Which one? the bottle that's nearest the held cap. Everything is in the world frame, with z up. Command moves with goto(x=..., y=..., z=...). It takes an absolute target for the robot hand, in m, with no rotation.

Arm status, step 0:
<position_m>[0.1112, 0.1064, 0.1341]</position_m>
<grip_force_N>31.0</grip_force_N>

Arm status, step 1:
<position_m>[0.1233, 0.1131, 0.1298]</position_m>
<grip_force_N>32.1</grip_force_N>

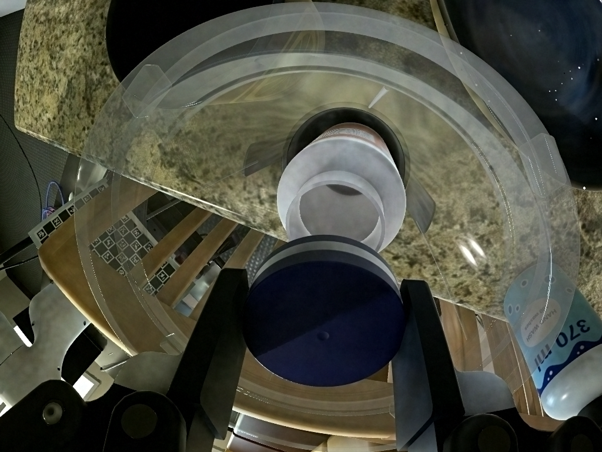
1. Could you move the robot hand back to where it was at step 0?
goto(x=0.1112, y=0.1064, z=0.1341)
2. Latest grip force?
32.1 N
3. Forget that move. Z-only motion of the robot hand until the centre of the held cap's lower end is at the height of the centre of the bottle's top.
goto(x=0.1233, y=0.1131, z=0.1083)
